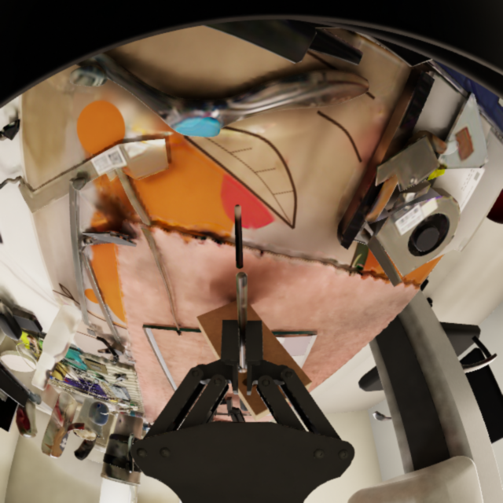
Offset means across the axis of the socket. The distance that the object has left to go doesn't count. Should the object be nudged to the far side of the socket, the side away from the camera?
Yes

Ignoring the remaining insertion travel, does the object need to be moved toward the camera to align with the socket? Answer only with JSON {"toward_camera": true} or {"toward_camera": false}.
{"toward_camera": false}

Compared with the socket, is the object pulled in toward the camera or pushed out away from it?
Pulled in

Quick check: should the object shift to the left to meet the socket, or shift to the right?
It should shift to the right.

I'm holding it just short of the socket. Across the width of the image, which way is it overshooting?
To the left.

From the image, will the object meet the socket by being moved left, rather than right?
No

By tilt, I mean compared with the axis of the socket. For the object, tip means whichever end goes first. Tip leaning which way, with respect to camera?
Toward the camera.

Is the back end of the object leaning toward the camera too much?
No
